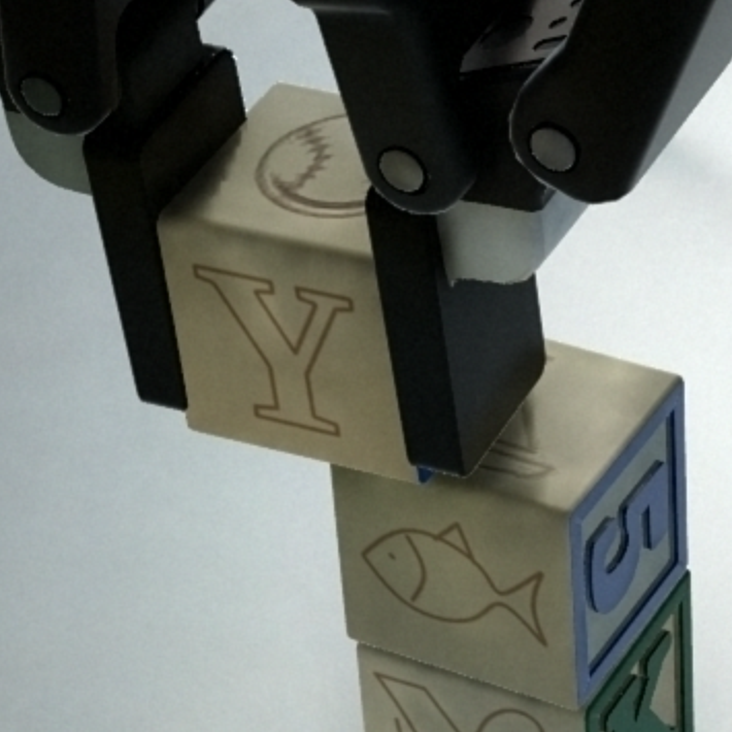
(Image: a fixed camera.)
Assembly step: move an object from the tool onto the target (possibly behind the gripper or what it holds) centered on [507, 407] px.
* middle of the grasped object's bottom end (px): (366,387)
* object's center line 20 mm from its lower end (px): (344,243)
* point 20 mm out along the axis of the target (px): (499,262)
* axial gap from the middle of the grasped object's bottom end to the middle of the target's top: 2.5 mm
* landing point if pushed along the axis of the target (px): (368,405)
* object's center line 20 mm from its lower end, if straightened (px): (354,242)

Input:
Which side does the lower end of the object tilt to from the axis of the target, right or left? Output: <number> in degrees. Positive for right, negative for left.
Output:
3

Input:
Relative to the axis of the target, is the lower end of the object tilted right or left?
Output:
right

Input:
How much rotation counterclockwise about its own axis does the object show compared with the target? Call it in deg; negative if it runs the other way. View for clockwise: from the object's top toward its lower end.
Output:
1

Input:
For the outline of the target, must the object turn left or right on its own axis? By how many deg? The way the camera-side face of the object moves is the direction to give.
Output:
1° left

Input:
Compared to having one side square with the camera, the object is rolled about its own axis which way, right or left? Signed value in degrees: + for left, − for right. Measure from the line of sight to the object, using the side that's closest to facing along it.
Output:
34

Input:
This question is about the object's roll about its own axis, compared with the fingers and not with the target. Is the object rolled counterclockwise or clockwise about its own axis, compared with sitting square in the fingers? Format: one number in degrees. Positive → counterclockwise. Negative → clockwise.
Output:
0

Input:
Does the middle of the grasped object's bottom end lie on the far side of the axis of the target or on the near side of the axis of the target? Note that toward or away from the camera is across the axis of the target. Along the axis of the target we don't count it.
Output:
far side

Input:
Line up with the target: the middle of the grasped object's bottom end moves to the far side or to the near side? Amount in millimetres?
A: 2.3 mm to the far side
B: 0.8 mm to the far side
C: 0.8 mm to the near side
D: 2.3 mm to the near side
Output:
D
